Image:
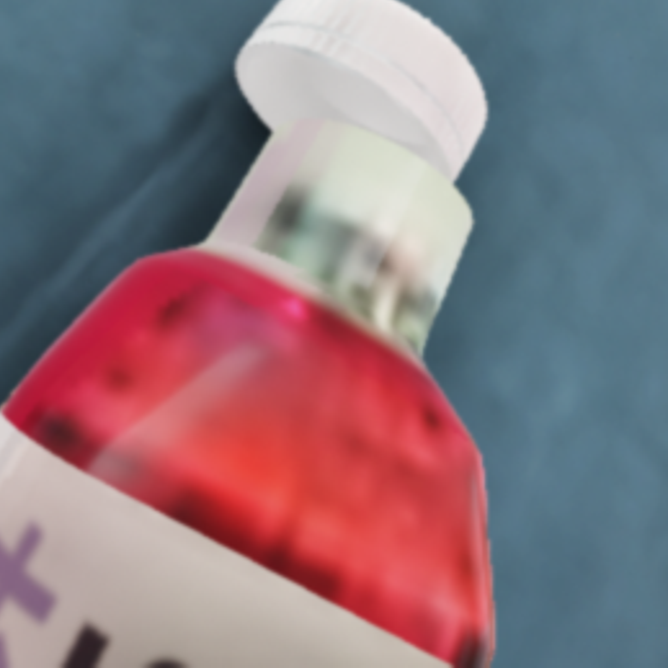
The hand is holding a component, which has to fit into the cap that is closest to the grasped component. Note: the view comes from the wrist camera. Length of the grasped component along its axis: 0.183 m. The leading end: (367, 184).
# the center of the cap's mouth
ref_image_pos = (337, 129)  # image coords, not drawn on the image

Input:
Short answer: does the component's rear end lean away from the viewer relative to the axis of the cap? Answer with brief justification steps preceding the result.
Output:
If it were straight, the component would be seen about 69° from end-on
It's seen about 67° from end-on
Its rear end leans 69 - 67 = 2° toward the viewer, so its leading end points away from the viewer
Answer: no

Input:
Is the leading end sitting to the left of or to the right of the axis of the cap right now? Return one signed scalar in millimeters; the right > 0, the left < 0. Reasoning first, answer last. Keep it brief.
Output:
Leading end at (367, 184), cap at (337, 129)
Gap along the axis ≈ 5.4 mm
Pushed straight in, it lands at (384, 156)
Its miss has a component of 54.6 px to the right
Scale that way ≈ 6.34 px/mm
Offset = 54.6 / 6.34 = 8.6 mm
Answer: 8.6

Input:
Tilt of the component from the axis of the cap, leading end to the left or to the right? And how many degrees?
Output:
left, 5°

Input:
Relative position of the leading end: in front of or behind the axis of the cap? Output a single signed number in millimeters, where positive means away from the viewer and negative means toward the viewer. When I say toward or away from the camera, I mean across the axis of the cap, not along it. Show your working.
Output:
Leading end at (367, 184), cap at (337, 129)
Gap along the axis ≈ 5.4 mm
Pushed straight in, it lands at (384, 156)
Its miss has a component of 2.3 px toward the viewer
Scale that way ≈ 2.57 px/mm
Offset = 2.3 / 2.57 = 0.9 mm
Answer: -0.9

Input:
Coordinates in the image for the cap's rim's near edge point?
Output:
(362, 80)

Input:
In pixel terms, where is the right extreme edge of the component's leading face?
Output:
(464, 236)

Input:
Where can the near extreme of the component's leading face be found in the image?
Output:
(400, 144)

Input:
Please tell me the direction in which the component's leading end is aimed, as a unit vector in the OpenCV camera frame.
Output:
[0.48, -0.83, 0.27]

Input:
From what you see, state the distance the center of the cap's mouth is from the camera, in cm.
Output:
9.7 cm

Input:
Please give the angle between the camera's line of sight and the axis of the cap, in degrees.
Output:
67°

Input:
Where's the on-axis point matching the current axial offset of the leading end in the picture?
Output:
(319, 155)
